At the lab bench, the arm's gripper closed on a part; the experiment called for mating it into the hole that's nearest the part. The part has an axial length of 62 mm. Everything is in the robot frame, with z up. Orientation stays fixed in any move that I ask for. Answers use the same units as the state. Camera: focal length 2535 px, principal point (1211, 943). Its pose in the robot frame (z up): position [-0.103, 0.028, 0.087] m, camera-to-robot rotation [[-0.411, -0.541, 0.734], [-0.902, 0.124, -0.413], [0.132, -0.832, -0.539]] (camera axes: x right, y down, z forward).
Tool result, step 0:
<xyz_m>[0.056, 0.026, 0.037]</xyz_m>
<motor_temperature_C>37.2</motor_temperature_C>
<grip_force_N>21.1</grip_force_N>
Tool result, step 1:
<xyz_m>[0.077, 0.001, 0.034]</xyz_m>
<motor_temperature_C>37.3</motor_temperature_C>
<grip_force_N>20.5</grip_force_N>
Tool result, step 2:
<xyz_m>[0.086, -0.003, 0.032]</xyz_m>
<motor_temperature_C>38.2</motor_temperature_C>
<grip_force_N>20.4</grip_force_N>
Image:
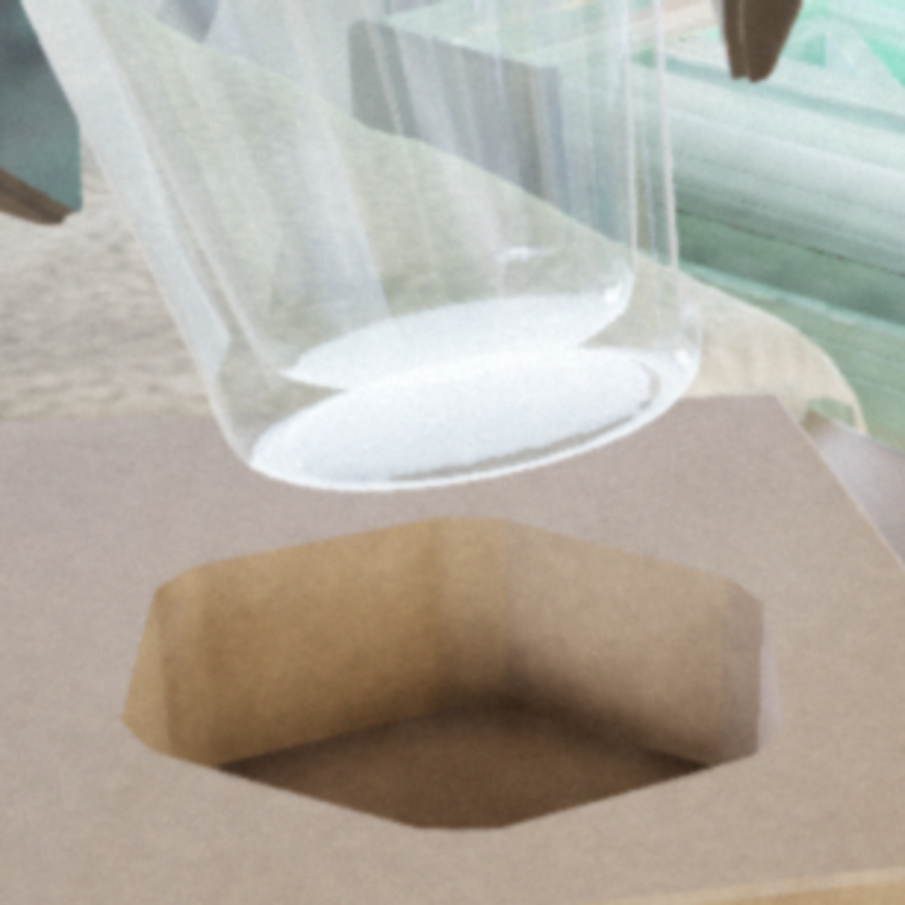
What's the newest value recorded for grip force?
20.4 N
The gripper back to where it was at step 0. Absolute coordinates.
[0.056, 0.026, 0.037]
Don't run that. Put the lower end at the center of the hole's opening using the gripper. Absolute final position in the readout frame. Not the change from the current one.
[0.056, 0.003, 0.027]
